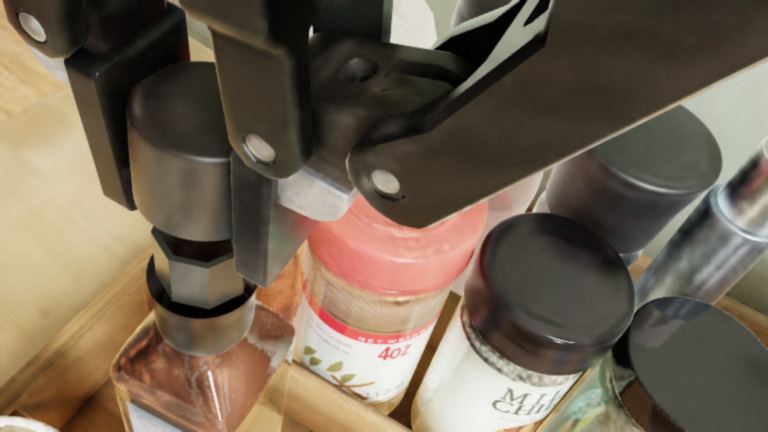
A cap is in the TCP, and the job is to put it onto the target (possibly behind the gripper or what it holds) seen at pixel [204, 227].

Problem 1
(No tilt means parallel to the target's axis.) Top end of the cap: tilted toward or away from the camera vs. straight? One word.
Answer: away
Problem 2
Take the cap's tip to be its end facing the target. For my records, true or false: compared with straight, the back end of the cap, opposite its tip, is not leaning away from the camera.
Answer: False
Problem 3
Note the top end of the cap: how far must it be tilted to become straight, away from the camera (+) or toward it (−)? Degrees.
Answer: -4°
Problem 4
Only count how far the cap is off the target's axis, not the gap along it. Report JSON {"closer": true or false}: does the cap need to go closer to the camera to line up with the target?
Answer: {"closer": false}
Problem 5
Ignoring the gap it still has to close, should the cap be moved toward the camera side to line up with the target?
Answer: No
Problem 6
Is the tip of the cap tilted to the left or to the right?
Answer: The tip is tilted to the left.
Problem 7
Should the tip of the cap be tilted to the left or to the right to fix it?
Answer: The tip should be tilted to the right.
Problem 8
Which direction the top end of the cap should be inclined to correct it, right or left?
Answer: It should be inclined to the left.
